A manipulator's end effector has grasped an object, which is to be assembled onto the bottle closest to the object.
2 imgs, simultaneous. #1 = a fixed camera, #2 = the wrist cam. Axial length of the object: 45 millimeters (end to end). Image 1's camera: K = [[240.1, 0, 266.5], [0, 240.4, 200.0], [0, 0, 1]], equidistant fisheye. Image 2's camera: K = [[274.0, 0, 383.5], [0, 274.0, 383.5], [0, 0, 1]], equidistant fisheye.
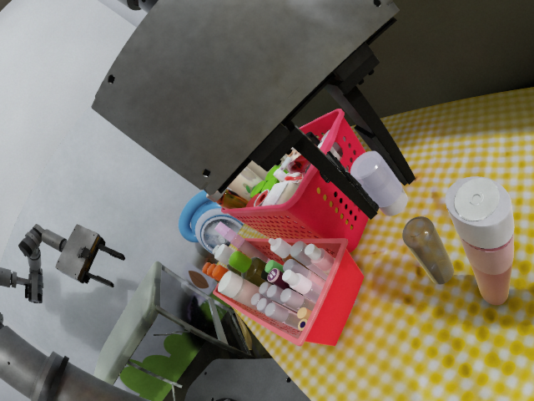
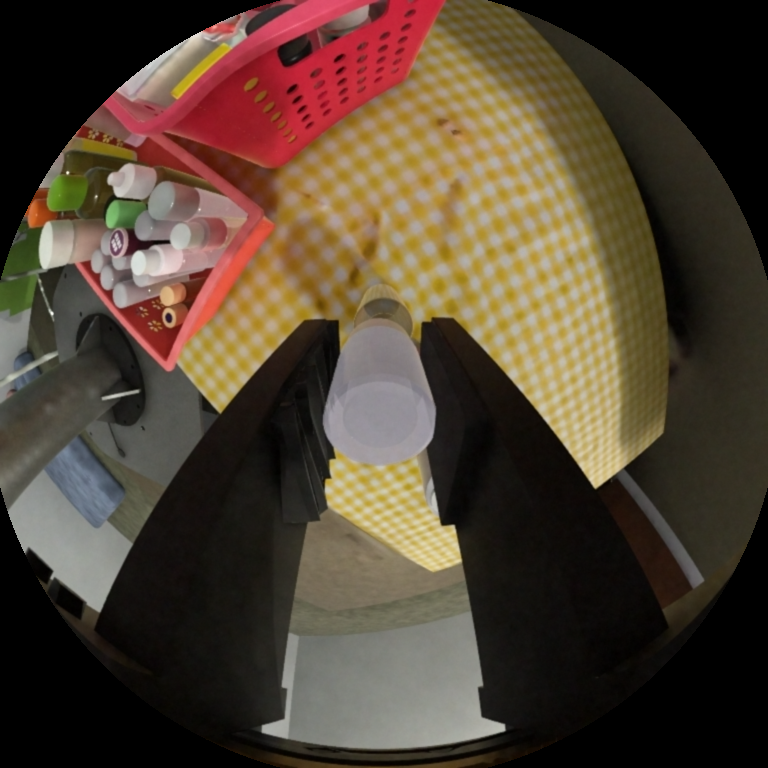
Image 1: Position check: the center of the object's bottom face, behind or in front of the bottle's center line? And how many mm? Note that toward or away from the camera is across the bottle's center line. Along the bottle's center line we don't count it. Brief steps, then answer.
Image 1: leading end at (394, 202), bottle at (414, 226)
Image 2: leading end at (378, 350), bottle at (383, 331)
Let g be the gap along the axis, d the offset away from image 1's camera, and s the offset to the right in image 1
s ≈ -2.7 mm
In image 1 it looks 23.8 mm out along the axis: 0.64 g + 0.76 d + 0.01 s = 23.8
In image 2 it looks 6.2 mm out along the axis: 0.26 g - 0.95 d + 0.16 s = 6.2
Solving: g = 34.4 mm, d = 2.4 mm
Final answer: Behind, 2.4 mm
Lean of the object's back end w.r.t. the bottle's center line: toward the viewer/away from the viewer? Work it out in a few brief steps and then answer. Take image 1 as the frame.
If it were straight, the object would be seen about 47° from end-on
It's seen about 45° from end-on
Its back end leans 47 - 45 = 2° toward the viewer, so its leading end points away from the viewer
Final answer: Toward
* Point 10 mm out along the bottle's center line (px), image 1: (410, 220)
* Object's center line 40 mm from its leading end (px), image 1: (368, 168)
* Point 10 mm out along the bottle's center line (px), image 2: (384, 337)
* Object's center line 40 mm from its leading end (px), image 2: (380, 415)
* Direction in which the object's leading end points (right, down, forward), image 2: [-0.02, -0.47, 0.88]
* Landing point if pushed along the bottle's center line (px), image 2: (378, 326)
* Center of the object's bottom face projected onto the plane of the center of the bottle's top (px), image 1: (411, 227)
